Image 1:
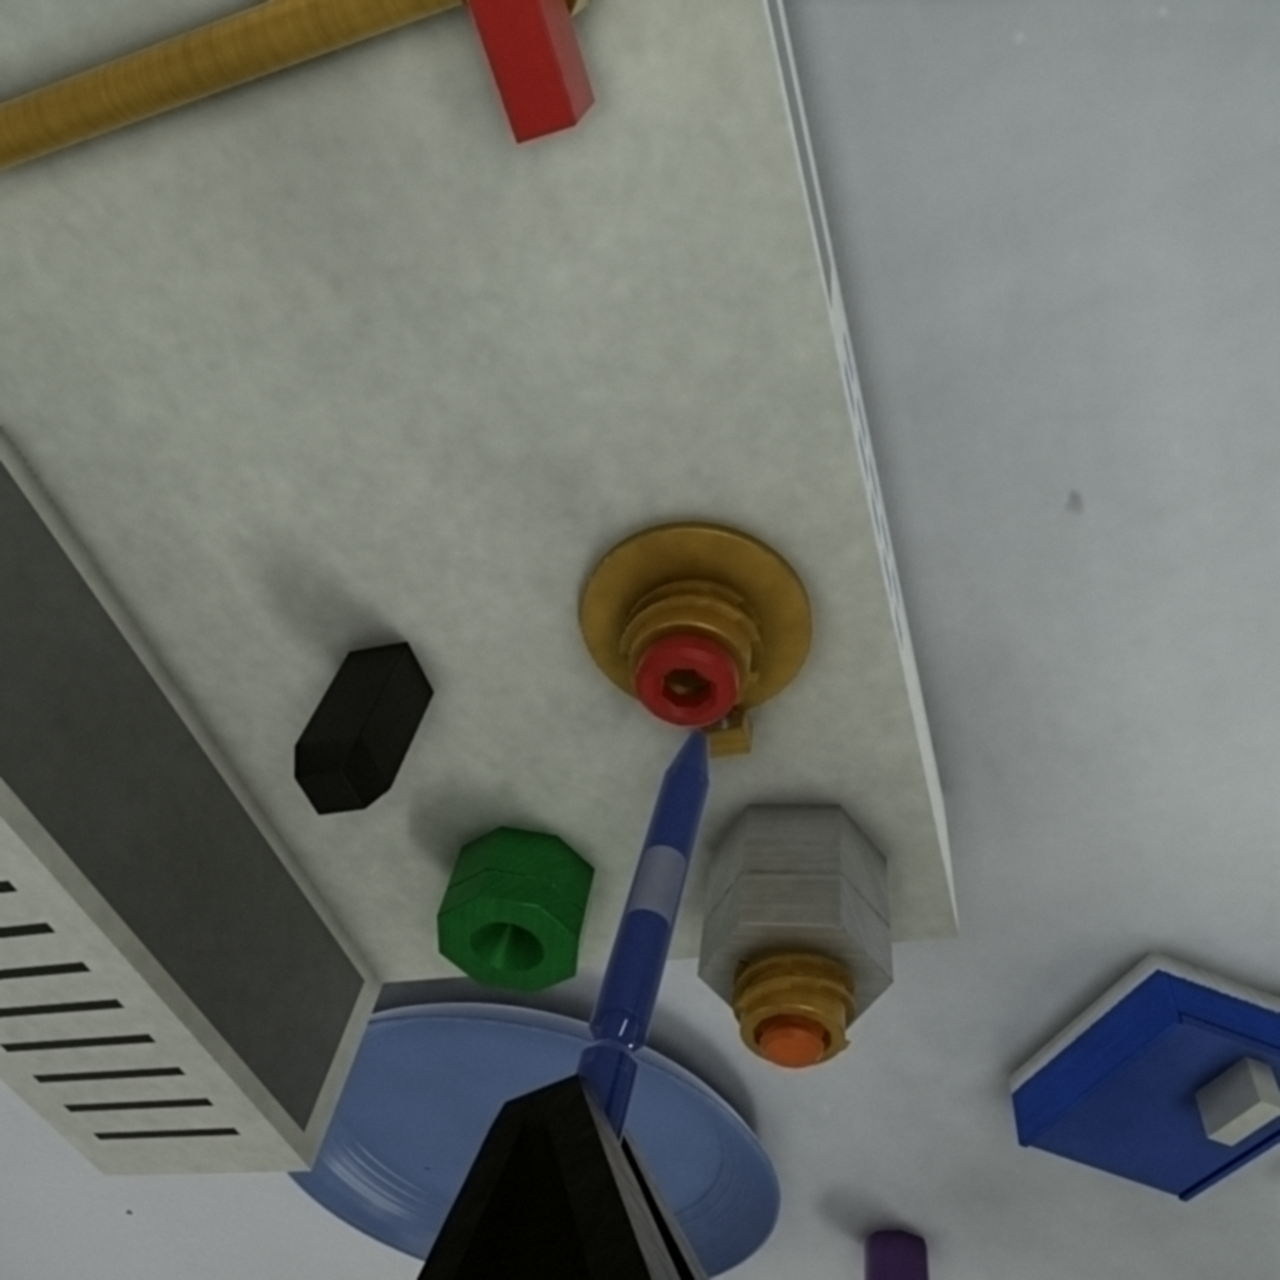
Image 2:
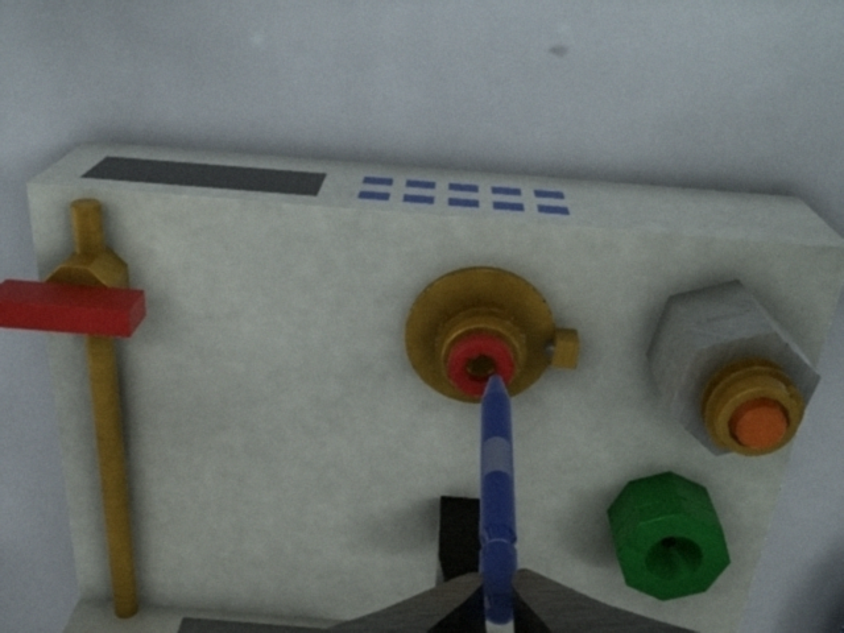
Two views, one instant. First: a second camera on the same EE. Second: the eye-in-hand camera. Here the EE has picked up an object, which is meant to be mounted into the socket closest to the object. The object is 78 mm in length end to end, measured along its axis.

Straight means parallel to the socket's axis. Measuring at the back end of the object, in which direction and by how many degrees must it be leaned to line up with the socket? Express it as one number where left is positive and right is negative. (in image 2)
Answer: -1.6°
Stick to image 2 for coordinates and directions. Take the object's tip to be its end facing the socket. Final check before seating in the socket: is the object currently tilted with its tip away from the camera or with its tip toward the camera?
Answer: It is tilted with its tip 4.9° toward the camera.
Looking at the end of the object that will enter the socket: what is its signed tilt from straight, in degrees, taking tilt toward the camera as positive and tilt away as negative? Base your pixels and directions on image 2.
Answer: 4.9°
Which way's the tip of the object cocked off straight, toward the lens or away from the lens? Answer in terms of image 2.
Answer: Toward
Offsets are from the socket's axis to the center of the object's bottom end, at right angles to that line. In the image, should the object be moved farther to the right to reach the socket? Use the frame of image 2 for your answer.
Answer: No
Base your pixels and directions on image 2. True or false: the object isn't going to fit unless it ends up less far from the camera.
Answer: False
